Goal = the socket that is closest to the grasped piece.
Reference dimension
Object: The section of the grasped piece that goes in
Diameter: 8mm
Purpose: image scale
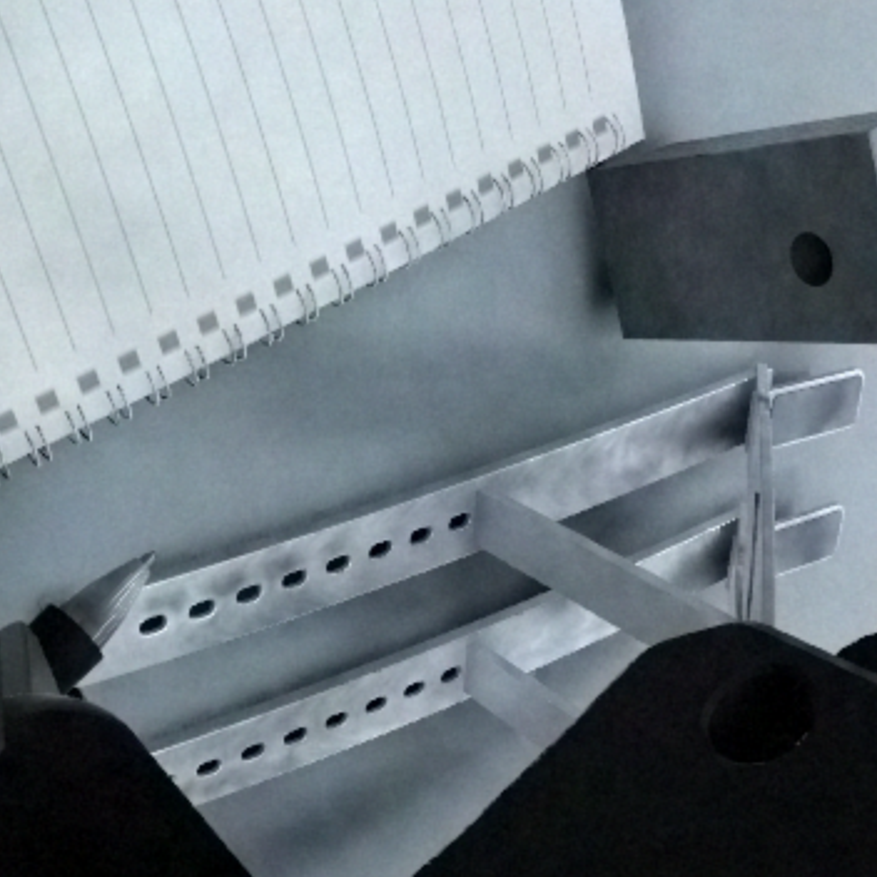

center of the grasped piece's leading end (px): (155, 551)
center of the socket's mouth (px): (811, 259)
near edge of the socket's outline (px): (829, 250)
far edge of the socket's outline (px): (793, 268)
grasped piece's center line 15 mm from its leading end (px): (84, 623)
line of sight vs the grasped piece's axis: 75°
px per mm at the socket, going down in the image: 4.9
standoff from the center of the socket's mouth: 154.0 mm
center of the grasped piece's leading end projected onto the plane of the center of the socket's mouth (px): (815, 271)
